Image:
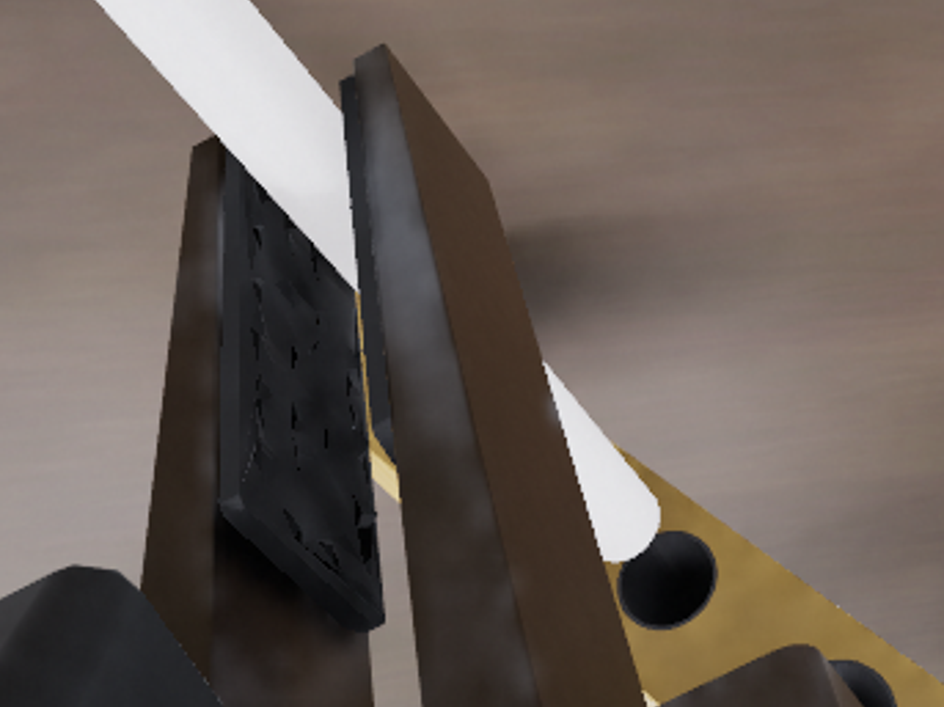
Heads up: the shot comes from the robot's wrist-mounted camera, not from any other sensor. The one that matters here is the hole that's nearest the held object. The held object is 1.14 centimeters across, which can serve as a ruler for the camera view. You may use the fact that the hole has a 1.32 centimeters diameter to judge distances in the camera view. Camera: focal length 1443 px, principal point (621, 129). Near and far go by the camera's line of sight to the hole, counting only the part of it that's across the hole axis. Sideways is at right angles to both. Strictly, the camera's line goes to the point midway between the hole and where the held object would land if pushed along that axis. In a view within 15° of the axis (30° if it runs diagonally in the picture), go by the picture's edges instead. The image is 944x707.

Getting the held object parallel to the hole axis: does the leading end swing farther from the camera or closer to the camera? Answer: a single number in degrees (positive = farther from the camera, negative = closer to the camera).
7
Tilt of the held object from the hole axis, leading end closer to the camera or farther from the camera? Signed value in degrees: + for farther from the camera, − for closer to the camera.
-7
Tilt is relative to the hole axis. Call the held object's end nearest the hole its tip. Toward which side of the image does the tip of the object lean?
Right
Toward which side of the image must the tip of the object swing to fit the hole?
Left
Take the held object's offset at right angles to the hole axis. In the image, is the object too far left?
Yes
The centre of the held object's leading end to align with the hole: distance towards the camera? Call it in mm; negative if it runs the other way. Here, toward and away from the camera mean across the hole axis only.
7
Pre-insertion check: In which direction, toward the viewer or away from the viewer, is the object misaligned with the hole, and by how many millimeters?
Away from the viewer, 7 mm
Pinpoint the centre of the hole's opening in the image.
(666, 579)
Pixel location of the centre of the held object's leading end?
(624, 526)
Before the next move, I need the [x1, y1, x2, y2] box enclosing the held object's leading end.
[587, 490, 662, 564]
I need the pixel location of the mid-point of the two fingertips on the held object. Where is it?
(345, 170)
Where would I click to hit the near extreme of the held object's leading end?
(643, 554)
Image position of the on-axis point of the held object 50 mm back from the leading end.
(440, 311)
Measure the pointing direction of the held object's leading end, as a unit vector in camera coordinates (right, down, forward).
[0.43, 0.67, 0.60]
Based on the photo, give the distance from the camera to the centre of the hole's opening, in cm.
20.8 cm
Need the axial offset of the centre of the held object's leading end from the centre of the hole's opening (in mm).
6 mm
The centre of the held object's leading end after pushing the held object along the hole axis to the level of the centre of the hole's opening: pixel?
(638, 546)
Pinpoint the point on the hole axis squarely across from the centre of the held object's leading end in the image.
(653, 559)
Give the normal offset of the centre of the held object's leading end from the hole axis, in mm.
7 mm
